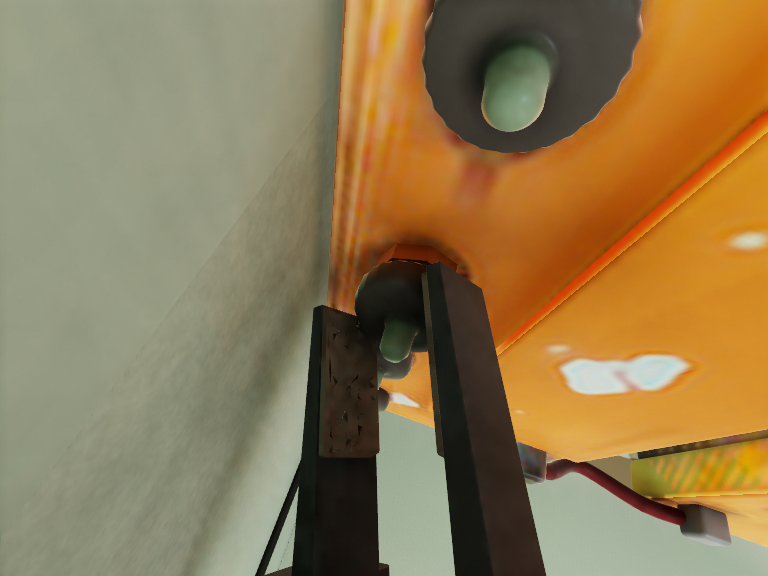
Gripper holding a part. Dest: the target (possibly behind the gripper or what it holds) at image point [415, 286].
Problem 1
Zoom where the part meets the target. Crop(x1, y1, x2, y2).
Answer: crop(340, 220, 510, 390)
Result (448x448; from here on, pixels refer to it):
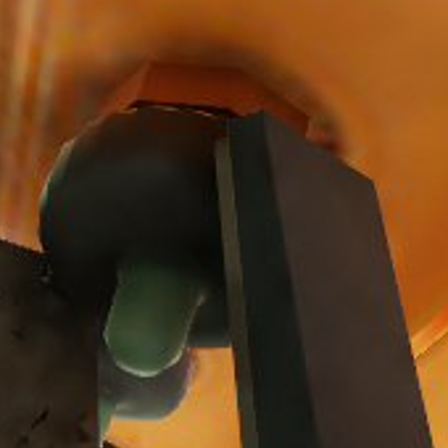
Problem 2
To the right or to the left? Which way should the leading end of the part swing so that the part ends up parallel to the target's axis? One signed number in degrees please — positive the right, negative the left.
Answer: 0
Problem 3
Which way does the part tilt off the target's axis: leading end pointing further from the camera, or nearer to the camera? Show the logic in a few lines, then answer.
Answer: If it were straight, the part would be seen about 58° from end-on
It's seen about 47° from end-on
Its back end leans 58 - 47 = 11° nearer to the camera, so its leading end points further from the camera
=> Further
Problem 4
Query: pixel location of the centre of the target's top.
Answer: (197, 173)
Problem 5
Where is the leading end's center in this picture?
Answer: (184, 209)
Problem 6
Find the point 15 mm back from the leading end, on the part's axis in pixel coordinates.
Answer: (157, 296)
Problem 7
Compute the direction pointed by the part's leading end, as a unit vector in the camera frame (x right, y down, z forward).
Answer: [0.27, -0.67, 0.69]
